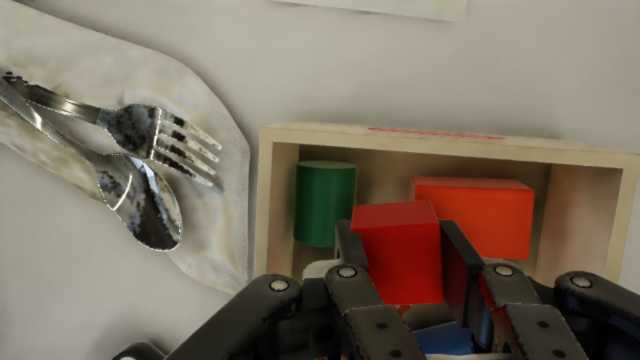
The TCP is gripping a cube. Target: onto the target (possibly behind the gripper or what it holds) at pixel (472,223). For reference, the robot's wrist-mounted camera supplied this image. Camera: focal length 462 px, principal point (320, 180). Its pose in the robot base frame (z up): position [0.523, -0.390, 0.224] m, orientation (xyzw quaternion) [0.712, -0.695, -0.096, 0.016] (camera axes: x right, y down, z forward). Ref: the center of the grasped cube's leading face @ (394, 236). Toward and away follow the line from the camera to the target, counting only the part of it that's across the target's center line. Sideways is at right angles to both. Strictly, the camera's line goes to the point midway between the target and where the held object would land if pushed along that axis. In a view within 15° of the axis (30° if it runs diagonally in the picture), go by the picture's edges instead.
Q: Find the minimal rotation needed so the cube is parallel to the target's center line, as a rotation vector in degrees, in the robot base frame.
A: [0, 5, 0]
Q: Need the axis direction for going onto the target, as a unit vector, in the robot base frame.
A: [0.00, 0.00, -1.00]
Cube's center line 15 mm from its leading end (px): (395, 251)
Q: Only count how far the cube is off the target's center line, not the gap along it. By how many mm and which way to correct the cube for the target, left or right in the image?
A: 30.4 mm right
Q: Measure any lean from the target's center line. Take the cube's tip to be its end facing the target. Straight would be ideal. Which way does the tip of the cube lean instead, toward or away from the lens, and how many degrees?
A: Toward the lens, 4°
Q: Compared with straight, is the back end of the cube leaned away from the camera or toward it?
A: Away from the camera
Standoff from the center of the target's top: 9.7 mm
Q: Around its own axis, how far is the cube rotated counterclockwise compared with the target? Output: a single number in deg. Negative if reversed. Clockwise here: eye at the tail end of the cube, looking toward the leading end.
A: 7
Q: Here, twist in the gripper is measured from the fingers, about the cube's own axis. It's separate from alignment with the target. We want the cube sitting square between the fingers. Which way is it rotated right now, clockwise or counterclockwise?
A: Right now it's rotated counterclockwise, by 7°.
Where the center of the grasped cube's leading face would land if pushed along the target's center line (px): (393, 230)
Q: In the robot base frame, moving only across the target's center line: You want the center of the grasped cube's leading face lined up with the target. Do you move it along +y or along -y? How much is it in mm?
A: 32.1 mm -y
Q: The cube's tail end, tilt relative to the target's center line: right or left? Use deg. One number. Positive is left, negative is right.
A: 2
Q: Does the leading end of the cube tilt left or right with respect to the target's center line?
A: Right
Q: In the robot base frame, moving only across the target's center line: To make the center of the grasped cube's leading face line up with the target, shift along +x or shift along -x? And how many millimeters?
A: 4.4 mm +x
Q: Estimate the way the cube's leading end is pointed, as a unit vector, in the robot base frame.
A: [0.08, 0.00, -1.00]
